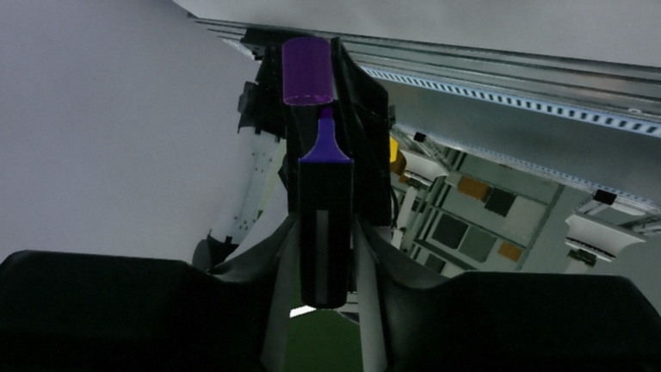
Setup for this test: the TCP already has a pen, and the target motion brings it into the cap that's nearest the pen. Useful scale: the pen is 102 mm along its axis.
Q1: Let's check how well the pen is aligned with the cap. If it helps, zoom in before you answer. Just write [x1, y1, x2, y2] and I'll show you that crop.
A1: [240, 50, 380, 190]
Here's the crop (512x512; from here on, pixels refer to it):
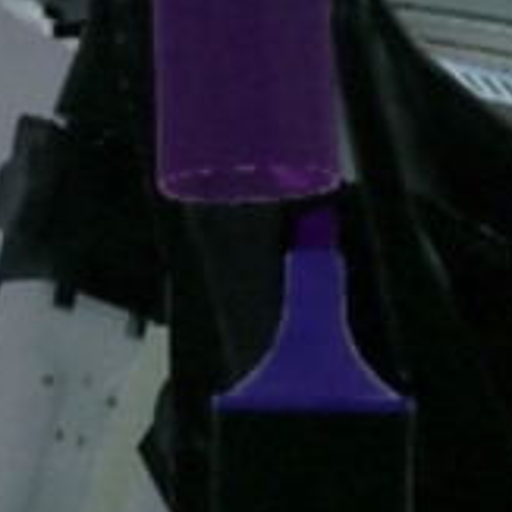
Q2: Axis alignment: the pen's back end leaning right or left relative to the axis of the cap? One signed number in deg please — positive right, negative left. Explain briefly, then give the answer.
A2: Leading end at (316, 206)
30 mm back along its center line: (313, 427)
If it were straight, that would be at (324, 426)
The difference has a component of 11.2 px left
At about 7.31 px/mm, that's 11.2 / 7.31 = 1.5 mm
Its back end leans asin(1.5 / 30) = 3° that way, so its leading end points right
So: -3
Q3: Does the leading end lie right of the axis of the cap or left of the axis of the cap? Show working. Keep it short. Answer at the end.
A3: Leading end at (316, 206), cap at (249, 184)
Gap along the axis ≈ 7.1 mm
Pushed straight in, it lands at (314, 153)
Its miss has a component of 66.2 px right
Scale that way ≈ 7.05 px/mm
Offset = 66.2 / 7.05 = 9.4 mm
So: right
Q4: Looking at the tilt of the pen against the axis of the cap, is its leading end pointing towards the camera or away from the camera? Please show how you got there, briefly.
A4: If it were straight, the pen would be seen about 74° from end-on
It's seen about 79° from end-on
Its back end leans 79 - 74 = 5° away from the camera, so its leading end points towards the camera
So: towards
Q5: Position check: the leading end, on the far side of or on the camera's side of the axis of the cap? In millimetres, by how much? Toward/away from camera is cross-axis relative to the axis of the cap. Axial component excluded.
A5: 12.9 mm to the camera's side
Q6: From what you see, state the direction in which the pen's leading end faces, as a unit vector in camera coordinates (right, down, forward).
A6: [0.02, -1.00, -0.07]
